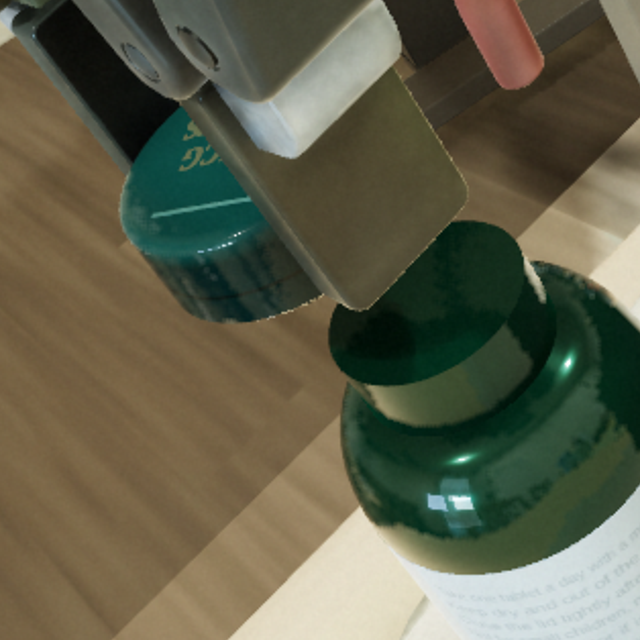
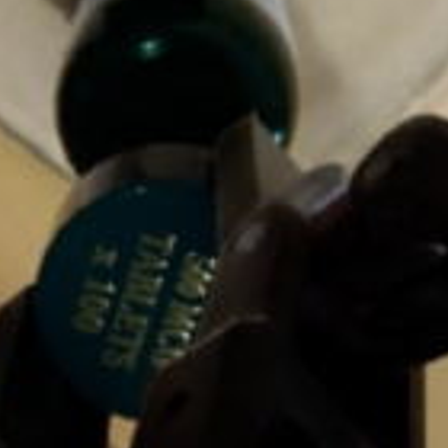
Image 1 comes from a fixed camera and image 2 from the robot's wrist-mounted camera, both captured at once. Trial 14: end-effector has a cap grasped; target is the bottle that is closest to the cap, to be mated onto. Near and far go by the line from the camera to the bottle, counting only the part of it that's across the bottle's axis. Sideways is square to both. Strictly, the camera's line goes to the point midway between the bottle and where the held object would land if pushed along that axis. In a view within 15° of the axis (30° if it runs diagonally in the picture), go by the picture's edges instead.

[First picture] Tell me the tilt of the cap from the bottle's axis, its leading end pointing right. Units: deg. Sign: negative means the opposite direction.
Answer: 0
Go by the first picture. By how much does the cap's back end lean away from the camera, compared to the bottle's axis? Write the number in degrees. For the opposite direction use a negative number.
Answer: 1
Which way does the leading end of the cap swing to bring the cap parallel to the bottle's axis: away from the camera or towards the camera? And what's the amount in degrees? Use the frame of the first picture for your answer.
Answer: Away, 1°
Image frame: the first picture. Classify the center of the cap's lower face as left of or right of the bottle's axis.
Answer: Left
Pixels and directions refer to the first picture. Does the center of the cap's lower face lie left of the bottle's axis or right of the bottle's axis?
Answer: Left
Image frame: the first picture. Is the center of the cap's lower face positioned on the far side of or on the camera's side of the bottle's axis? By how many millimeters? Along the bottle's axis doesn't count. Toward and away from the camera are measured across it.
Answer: Far side, 3.4 mm
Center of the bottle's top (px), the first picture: [424, 300]
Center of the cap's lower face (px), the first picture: [298, 213]
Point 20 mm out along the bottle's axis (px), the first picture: [358, 201]
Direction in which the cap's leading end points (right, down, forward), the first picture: [0.47, 0.69, 0.55]
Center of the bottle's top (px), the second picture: [176, 155]
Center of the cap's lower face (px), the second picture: [170, 259]
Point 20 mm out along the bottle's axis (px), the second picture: [174, 206]
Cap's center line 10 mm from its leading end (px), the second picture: [168, 293]
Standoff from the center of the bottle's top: 21.7 mm
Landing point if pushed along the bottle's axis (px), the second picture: [173, 198]
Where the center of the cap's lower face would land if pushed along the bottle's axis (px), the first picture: [371, 318]
